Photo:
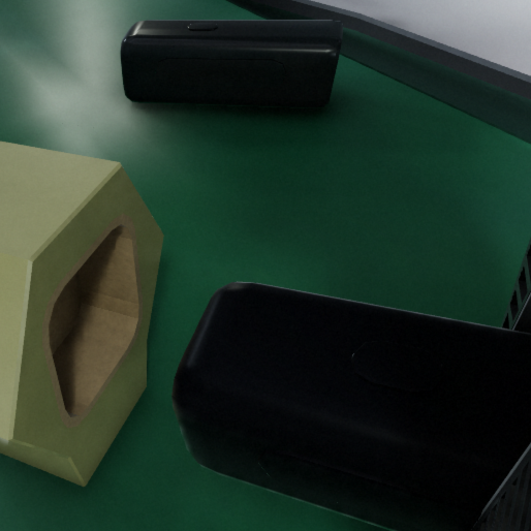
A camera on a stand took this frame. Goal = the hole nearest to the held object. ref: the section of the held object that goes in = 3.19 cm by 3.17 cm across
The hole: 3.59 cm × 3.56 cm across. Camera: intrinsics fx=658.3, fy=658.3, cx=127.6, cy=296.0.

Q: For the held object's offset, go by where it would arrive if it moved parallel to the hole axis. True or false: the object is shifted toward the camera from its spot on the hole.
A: True

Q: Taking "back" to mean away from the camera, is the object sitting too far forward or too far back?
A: too far forward

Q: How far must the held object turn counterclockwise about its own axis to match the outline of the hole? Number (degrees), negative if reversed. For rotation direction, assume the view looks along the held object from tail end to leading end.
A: -9.6

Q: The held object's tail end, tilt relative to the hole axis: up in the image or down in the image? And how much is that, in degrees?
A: 2.4 deg up

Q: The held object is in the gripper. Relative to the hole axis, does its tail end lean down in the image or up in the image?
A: up

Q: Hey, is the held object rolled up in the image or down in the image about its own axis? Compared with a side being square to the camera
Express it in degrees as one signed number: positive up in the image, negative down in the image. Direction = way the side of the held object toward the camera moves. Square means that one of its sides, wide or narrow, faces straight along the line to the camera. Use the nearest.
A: 30.9

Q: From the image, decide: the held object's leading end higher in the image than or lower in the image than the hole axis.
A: lower

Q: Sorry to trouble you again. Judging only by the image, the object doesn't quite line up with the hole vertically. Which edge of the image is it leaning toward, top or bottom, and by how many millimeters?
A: Bottom, 4 mm

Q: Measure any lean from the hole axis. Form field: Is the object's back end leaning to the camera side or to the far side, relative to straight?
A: The back end leans 3.1° to the camera side.

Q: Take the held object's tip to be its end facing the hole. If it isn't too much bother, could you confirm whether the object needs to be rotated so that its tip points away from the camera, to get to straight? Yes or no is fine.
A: No

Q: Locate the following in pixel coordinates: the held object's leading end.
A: (200, 370)

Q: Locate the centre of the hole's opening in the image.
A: (99, 321)

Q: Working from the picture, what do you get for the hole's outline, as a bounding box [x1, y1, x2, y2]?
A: [41, 210, 141, 432]

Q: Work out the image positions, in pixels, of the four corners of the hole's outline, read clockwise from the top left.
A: (128, 210), (141, 327), (70, 432), (41, 313)

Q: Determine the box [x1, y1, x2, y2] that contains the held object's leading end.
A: [159, 273, 232, 463]

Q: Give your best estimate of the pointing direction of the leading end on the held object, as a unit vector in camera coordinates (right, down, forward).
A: [-0.88, -0.19, 0.44]

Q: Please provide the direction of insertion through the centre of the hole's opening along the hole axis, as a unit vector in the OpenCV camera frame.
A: [-0.89, -0.24, 0.39]

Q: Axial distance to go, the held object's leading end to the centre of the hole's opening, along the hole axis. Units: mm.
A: 26 mm

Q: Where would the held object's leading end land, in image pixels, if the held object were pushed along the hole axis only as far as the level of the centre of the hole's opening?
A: (91, 337)

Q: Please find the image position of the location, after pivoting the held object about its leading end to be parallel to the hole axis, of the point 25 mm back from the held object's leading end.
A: (325, 407)
